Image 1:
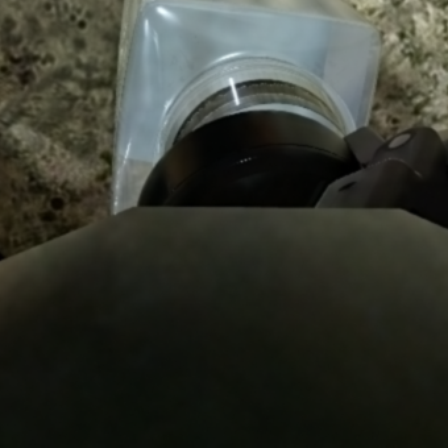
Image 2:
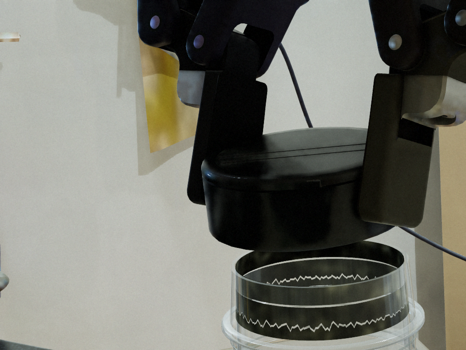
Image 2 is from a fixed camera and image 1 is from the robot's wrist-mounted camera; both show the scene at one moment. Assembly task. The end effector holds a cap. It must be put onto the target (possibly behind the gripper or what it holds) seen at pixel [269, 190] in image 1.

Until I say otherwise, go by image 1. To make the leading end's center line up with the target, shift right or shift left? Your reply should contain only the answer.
Right
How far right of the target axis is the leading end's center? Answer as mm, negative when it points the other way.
-5
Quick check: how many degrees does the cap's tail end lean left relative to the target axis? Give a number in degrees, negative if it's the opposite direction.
-1
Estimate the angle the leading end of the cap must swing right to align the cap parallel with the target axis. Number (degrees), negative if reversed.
1
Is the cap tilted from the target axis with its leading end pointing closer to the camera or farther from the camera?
Closer
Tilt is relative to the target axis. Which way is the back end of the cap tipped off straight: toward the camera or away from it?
The back end is tipped away from the camera.
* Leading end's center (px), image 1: (254, 215)
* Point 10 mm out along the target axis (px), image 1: (276, 211)
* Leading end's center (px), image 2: (308, 218)
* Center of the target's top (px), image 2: (319, 261)
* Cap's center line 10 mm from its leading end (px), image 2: (304, 184)
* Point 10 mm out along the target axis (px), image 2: (317, 225)
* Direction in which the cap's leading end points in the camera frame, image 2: [0.12, 0.96, 0.26]
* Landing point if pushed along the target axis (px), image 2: (310, 256)
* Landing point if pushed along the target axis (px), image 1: (247, 192)
